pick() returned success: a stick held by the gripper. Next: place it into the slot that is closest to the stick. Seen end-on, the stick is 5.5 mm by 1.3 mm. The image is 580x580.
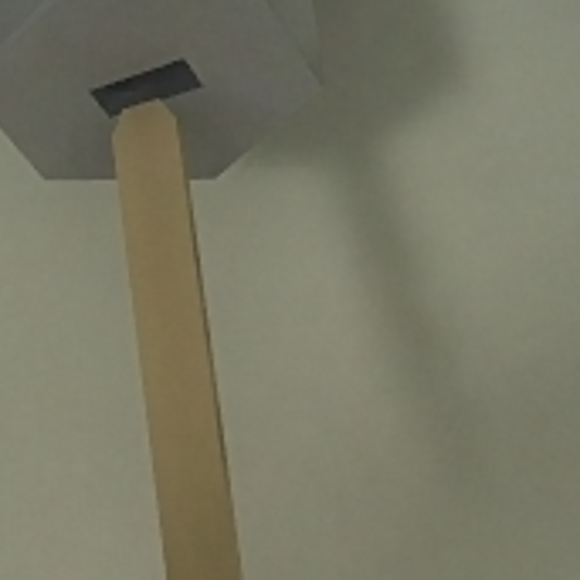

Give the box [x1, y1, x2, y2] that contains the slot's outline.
[88, 58, 204, 118]
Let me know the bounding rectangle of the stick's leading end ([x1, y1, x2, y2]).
[113, 95, 174, 120]
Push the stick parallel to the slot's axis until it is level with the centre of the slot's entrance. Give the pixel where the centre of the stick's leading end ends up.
[141, 92]
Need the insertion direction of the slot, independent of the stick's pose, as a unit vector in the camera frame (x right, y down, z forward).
[-0.11, -0.87, 0.48]
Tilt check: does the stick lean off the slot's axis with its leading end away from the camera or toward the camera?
toward
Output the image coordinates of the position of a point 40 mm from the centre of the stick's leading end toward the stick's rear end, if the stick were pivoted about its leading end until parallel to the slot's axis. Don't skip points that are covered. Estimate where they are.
[194, 547]
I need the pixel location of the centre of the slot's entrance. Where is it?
[146, 88]
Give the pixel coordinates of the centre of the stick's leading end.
[143, 108]
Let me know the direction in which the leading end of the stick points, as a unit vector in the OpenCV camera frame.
[-0.13, -0.90, 0.41]
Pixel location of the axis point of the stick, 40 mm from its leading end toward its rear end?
[203, 565]
